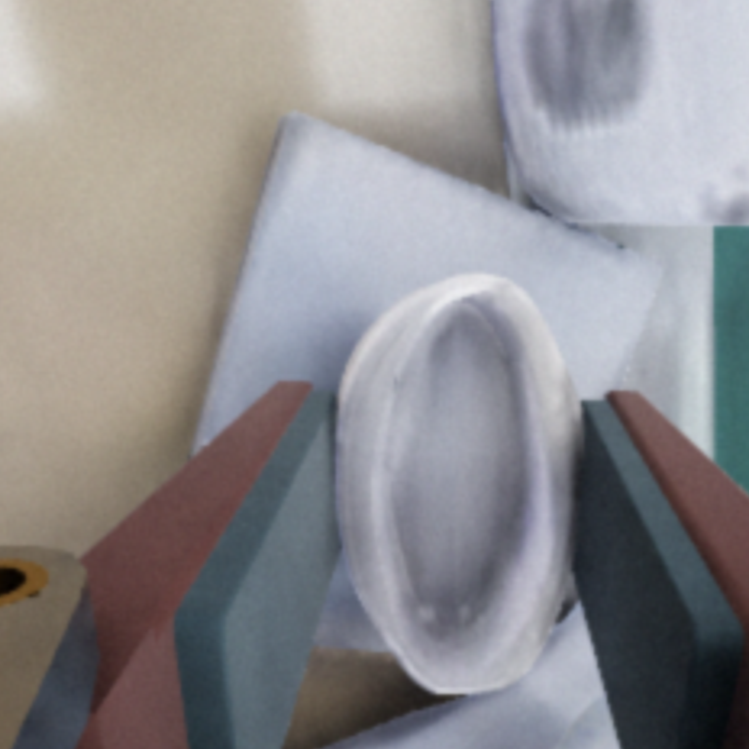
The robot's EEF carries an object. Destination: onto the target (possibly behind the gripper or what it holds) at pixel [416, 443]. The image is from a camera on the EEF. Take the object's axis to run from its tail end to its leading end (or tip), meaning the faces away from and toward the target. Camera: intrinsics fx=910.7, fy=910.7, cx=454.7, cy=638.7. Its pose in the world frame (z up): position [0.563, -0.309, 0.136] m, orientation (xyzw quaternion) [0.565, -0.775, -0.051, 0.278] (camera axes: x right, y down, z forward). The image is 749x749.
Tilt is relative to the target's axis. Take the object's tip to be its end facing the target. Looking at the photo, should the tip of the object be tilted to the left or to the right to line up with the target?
To the left.
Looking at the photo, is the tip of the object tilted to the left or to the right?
To the right.
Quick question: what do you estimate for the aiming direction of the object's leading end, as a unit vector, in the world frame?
[-0.03, -0.20, -0.98]
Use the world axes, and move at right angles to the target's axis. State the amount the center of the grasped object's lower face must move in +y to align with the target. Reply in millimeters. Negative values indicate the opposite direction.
-3
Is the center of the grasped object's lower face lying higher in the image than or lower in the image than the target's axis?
higher
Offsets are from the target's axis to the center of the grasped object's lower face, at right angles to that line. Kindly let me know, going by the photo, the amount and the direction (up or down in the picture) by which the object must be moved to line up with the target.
Down, 2 mm
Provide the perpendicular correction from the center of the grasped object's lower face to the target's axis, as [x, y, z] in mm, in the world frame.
[-2.4, -3.5, 0.0]
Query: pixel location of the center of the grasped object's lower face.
(442, 468)
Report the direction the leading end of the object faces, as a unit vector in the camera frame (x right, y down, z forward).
[-0.18, -0.43, 0.88]
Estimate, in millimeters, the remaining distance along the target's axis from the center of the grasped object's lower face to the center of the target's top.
21 mm
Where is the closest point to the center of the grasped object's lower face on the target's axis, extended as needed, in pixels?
(470, 477)
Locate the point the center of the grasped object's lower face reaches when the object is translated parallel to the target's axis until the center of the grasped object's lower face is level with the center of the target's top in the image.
(391, 435)
